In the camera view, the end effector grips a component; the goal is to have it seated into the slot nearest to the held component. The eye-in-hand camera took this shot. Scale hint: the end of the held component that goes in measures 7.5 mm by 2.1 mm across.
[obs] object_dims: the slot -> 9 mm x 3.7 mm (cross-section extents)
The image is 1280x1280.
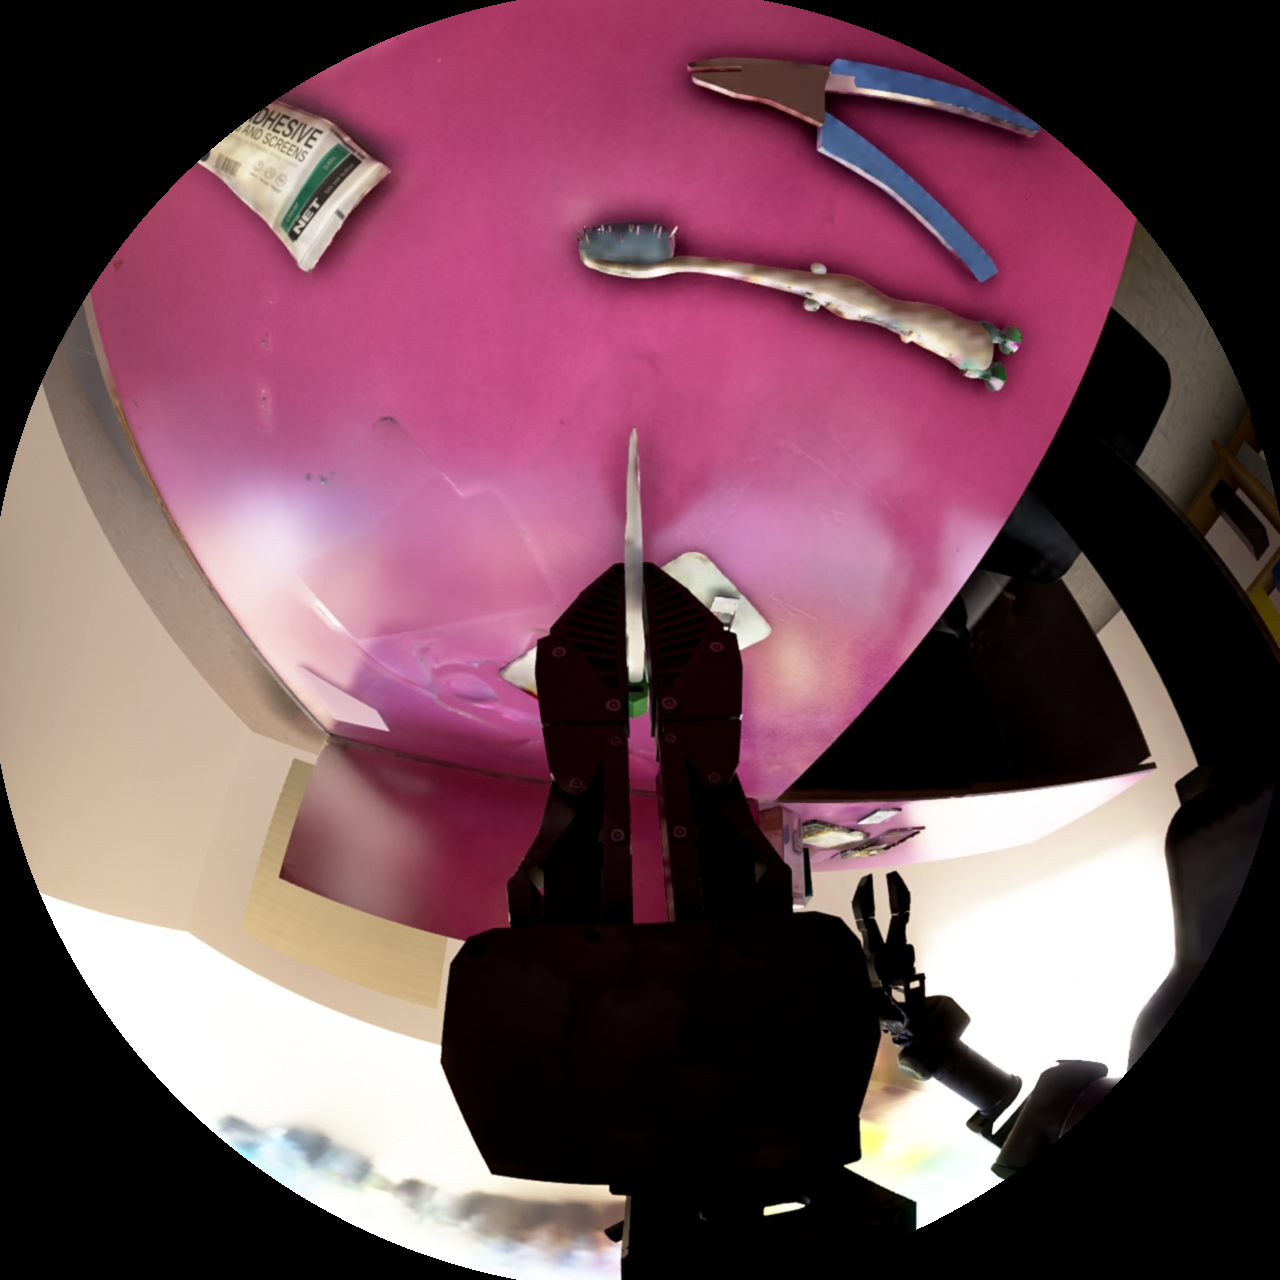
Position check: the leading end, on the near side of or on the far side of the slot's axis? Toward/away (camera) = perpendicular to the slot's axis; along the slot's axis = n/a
far side

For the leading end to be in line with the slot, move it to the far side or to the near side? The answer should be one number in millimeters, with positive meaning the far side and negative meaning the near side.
-4.1

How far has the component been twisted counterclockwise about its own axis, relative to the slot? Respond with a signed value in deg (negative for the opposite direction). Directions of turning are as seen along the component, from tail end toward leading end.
+8

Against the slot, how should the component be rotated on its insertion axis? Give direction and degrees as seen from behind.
Clockwise 8°
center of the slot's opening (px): [634, 688]
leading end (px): [635, 680]
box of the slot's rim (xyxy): [625, 685, 643, 692]
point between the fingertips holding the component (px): [633, 590]
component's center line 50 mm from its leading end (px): [635, 615]
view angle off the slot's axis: 33°
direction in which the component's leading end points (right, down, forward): [-0.01, 0.64, 0.77]
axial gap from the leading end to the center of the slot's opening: 1.5 mm
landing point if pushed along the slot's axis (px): [635, 682]
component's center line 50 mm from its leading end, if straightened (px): [635, 616]
